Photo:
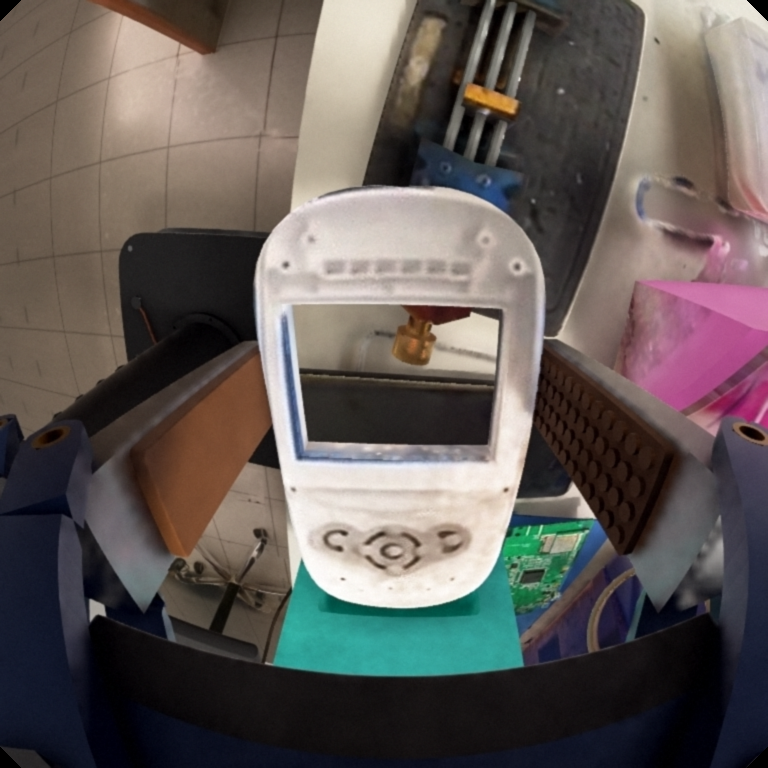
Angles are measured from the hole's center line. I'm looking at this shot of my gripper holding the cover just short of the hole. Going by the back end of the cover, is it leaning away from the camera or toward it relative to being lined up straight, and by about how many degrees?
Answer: Away from the camera, 7°

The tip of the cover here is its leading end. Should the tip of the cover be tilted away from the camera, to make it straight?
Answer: Yes

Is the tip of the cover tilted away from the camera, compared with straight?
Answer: No

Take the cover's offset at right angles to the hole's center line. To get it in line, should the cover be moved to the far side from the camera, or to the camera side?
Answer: To the far side from the camera, 7.4 mm.

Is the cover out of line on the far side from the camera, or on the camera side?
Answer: On the camera side, 7.4 mm.

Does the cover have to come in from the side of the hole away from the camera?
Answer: No

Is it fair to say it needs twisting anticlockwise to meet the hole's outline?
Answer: No
